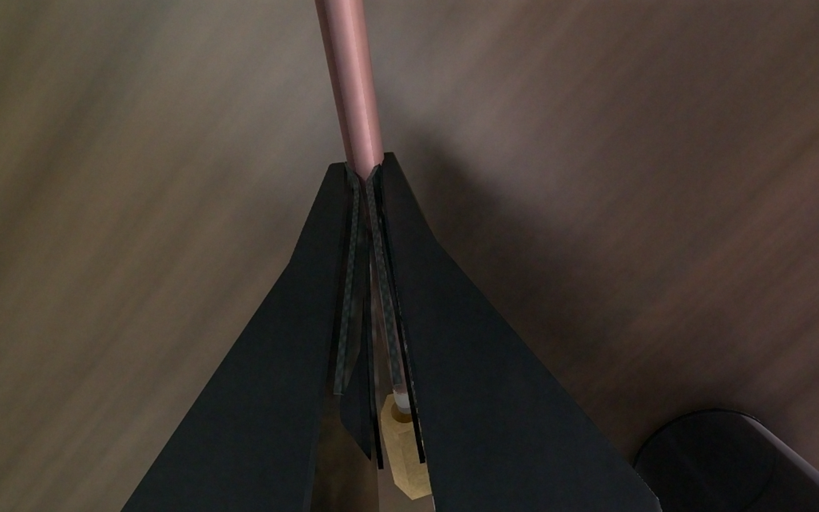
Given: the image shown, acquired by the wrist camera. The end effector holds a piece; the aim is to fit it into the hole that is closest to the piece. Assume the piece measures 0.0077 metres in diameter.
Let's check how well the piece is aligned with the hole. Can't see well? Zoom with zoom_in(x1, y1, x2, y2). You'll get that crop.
zoom_in(350, 320, 450, 420)
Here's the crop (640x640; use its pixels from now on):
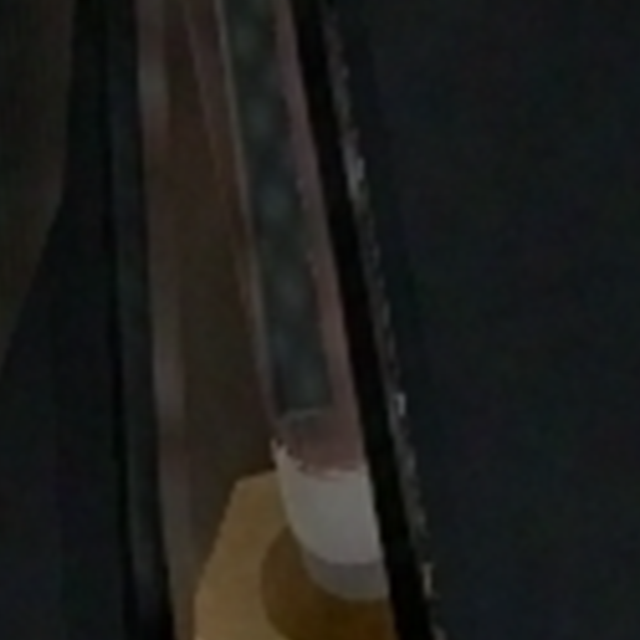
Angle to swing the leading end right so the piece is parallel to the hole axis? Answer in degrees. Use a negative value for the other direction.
0
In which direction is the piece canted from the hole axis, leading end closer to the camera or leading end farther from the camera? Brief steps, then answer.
If it were straight, the piece would be seen about 36° from end-on
It's seen about 28° from end-on
Its back end leans 36 - 28 = 8° closer to the camera, so its leading end points farther from the camera
So: Farther
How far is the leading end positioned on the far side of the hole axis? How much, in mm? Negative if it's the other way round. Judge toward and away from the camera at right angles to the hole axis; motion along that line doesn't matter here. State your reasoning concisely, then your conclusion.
Leading end at (363, 550), hole at (355, 575)
Gap along the axis ≈ 2.5 mm
Pushed straight in, it lands at (368, 577)
Its miss has a component of 4.4 px closer to the camera
Scale that way ≈ 14.92 px/mm
Offset = 4.4 / 14.92 = 0.3 mm
So: -0.3
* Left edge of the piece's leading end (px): (303, 562)
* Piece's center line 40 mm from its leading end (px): (295, 146)
